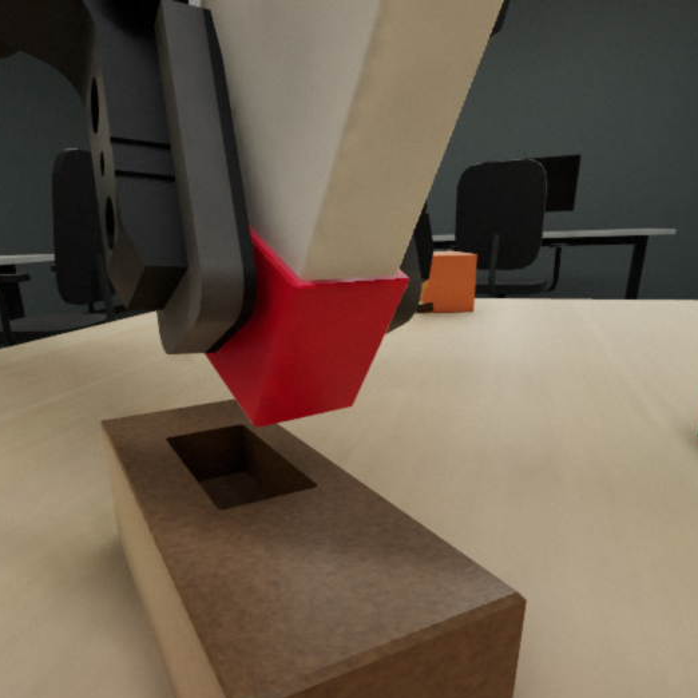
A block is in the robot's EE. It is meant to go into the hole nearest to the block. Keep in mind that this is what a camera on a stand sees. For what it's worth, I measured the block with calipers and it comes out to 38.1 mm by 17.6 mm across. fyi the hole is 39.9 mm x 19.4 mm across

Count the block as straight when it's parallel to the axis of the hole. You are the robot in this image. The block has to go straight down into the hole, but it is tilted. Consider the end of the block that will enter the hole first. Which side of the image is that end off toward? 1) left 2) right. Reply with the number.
1
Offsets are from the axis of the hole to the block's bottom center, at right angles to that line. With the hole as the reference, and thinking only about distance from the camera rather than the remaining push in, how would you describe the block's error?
Closer to the camera than the target
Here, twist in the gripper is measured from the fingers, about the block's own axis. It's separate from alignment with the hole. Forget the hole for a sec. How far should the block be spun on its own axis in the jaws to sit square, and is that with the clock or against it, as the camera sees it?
9 degrees with the clock
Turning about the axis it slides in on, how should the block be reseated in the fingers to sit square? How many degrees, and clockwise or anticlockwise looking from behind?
9 degrees clockwise
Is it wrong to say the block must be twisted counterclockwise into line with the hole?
Yes
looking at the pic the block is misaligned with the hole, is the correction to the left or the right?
to the left
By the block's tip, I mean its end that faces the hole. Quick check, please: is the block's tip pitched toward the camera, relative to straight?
No
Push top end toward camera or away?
away
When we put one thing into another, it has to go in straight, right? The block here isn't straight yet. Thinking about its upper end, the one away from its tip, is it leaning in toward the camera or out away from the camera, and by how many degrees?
In toward the camera, 25 degrees.
